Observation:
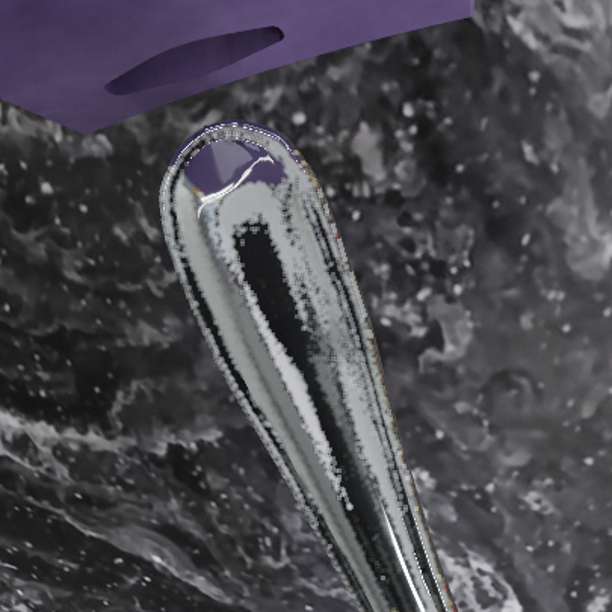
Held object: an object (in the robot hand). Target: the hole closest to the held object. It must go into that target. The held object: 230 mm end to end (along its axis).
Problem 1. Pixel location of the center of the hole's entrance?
(192, 60)
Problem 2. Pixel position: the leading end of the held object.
(207, 127)
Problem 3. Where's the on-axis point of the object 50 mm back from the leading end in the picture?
(362, 503)
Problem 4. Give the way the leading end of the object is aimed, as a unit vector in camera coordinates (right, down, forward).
[-0.38, -0.91, -0.16]
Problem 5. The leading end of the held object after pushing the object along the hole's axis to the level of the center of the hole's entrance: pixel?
(197, 77)
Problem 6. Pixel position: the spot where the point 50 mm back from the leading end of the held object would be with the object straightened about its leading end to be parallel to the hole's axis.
(304, 523)
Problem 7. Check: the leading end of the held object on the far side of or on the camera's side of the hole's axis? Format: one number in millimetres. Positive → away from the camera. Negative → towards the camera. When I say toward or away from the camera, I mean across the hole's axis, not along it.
5.6
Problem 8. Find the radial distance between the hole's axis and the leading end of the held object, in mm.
5.6 mm
